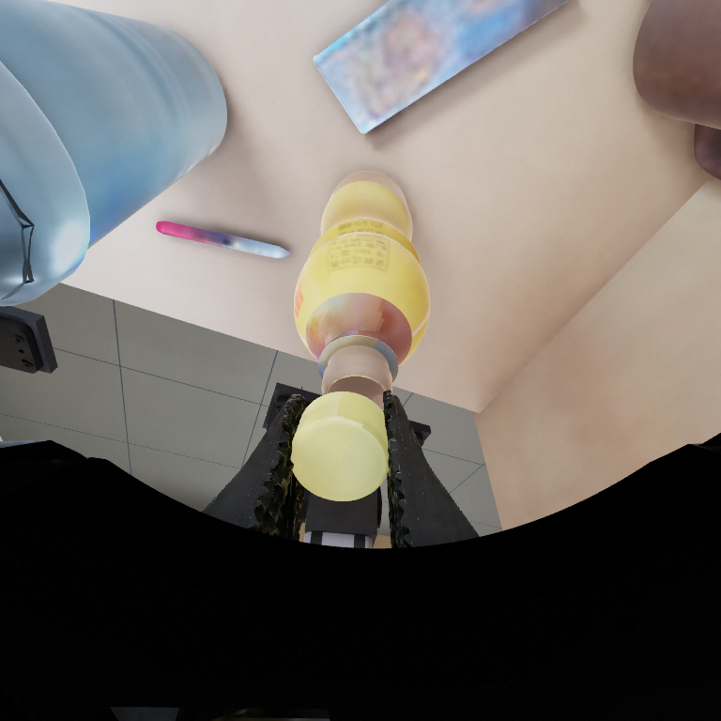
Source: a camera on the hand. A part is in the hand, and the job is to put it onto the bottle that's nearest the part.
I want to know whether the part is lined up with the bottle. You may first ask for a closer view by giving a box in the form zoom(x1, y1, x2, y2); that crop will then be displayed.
zoom(260, 290, 460, 490)
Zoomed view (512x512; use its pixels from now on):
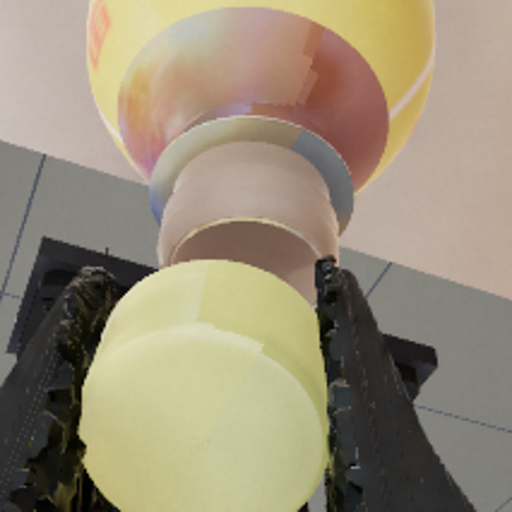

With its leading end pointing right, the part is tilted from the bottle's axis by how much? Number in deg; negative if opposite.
+3

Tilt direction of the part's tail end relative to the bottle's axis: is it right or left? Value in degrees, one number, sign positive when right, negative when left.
-3

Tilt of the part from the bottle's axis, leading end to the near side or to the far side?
Far side

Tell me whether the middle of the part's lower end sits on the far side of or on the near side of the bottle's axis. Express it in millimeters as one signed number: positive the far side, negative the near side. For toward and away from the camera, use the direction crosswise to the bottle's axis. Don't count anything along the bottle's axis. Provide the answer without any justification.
-1

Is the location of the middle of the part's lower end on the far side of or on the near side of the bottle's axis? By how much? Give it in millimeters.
Near side, 1 mm

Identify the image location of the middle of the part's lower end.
(216, 363)

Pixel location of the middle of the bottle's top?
(246, 274)

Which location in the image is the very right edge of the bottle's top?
(332, 280)

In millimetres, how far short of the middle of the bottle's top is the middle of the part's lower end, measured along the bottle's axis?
17 mm

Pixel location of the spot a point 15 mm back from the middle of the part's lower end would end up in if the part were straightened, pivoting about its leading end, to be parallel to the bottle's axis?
(207, 466)

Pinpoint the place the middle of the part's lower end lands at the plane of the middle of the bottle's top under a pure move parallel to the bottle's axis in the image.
(224, 269)
